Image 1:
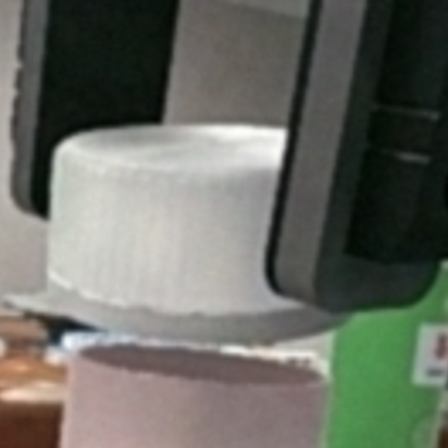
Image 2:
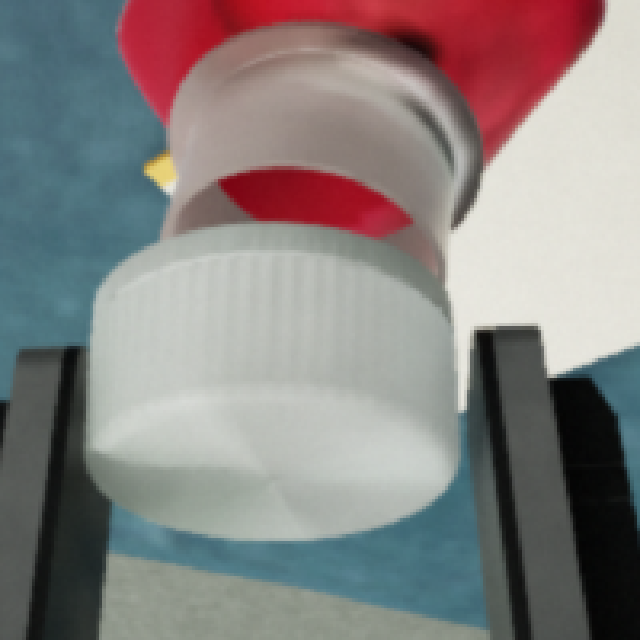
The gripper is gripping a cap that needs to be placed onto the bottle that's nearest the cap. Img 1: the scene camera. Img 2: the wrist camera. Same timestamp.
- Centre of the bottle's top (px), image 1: (199, 361)
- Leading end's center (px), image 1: (199, 293)
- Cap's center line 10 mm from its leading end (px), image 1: (204, 219)
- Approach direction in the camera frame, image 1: [-0.09, 0.99, 0.10]
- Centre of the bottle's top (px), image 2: (301, 271)
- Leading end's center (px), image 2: (273, 322)
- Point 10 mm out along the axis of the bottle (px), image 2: (290, 334)
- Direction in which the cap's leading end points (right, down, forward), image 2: [-0.01, -0.88, 0.48]
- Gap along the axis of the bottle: 8.9 mm
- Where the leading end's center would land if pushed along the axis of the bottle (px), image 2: (284, 266)
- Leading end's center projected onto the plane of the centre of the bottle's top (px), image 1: (192, 359)

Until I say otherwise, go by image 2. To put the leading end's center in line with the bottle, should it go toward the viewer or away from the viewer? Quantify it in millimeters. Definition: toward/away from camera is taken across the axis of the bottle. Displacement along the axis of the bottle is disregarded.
Away, 0.2 mm

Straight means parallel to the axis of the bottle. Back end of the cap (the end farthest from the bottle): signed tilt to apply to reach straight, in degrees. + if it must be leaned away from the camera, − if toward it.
-10.2°

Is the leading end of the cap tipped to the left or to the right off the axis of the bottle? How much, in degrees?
Left, 9.7°

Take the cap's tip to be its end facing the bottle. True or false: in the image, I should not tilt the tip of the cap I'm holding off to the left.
True

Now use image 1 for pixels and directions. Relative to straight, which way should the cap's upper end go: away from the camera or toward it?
Its upper end should go away from the camera.
